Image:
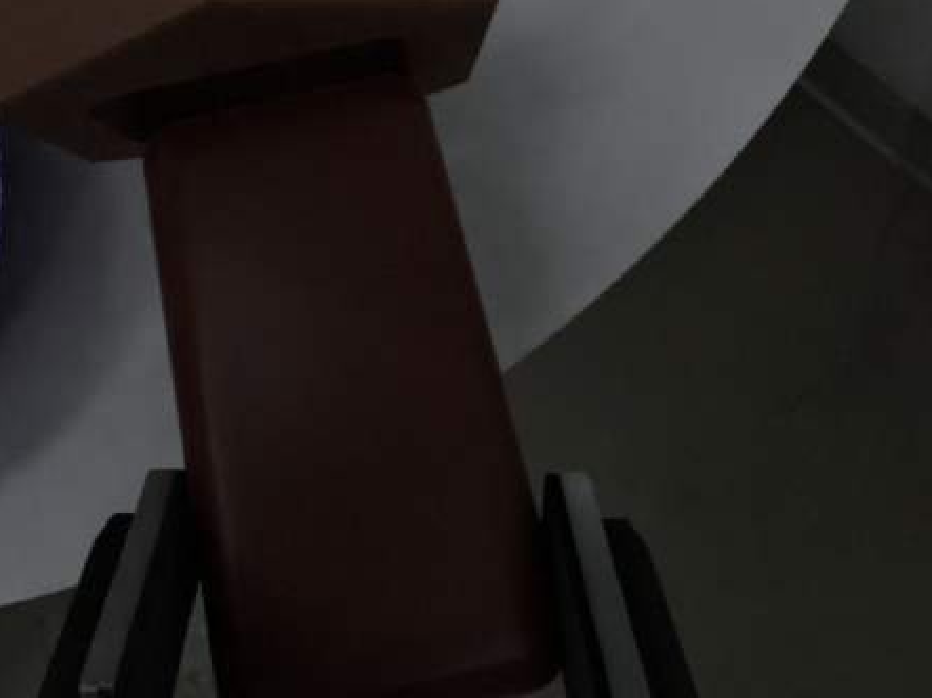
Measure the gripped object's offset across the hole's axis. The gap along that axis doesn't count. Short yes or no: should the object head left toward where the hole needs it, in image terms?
Yes

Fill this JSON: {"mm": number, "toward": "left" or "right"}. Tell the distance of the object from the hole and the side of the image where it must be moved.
{"mm": 4.1, "toward": "left"}

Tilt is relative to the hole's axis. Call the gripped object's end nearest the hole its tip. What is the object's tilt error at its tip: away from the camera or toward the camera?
The tip is off by 3° away from the camera.

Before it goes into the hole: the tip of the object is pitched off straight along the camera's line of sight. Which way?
Away from the lens

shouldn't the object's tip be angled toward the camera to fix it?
yes

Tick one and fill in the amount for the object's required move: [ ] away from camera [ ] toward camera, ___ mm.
Toward camera, 5.9 mm

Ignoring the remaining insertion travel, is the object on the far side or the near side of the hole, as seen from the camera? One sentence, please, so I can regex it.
It is on the far side.

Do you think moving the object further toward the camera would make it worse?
No
